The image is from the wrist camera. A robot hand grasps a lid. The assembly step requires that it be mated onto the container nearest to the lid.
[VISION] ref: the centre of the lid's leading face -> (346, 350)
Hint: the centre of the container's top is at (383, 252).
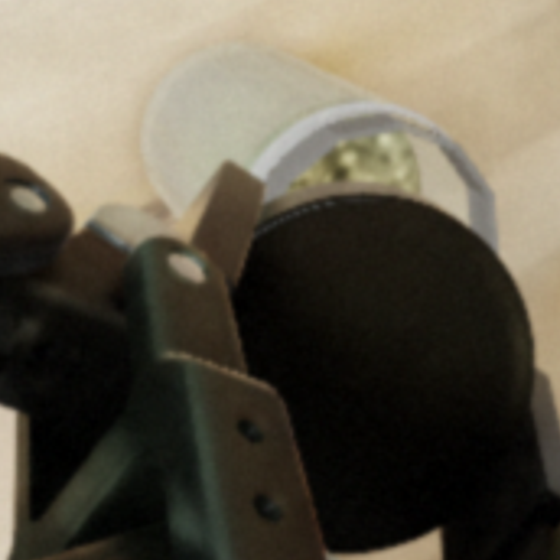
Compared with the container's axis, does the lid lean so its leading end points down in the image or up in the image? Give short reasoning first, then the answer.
Leading end at (346, 350)
10 mm back along its center line: (356, 371)
If it were straight, that would be at (370, 376)
The difference has a component of 6.8 px up in the image
At about 6.81 px/mm, that's 6.8 / 6.81 = 1.0 mm
Its back end leans asin(1.0 / 10) = 6° that way, so its leading end points down in the image
So: Down
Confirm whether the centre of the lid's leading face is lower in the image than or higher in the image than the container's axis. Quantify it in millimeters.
Lower, 6.3 mm
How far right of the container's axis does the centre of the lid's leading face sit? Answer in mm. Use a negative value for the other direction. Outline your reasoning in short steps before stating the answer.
Leading end at (346, 350), container at (383, 252)
Gap along the axis ≈ 23.5 mm
Pushed straight on, it lands at (300, 299)
Its miss has a component of 84.7 px left
Scale that way ≈ 5.69 px/mm
Offset = 84.7 / 5.69 = 14.9 mm
So: -14.9
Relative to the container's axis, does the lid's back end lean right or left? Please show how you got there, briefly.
Leading end at (346, 350)
10 mm back along its center line: (356, 371)
If it were straight, that would be at (370, 376)
The difference has a component of 13.2 px left
At about 6.85 px/mm, that's 13.2 / 6.85 = 1.9 mm
Its back end leans asin(1.9 / 10) = 11° that way, so its leading end points right
So: Left
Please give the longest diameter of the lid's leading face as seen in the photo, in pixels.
350 px
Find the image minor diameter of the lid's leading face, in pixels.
328 px
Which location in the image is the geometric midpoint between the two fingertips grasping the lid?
(353, 307)
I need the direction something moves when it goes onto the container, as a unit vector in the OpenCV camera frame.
[-0.39, -0.14, 0.91]
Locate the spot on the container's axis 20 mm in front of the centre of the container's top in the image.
(430, 288)
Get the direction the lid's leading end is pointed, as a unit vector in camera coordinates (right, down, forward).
[-0.21, -0.05, 0.98]
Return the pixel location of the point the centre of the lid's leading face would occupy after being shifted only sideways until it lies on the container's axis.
(439, 295)
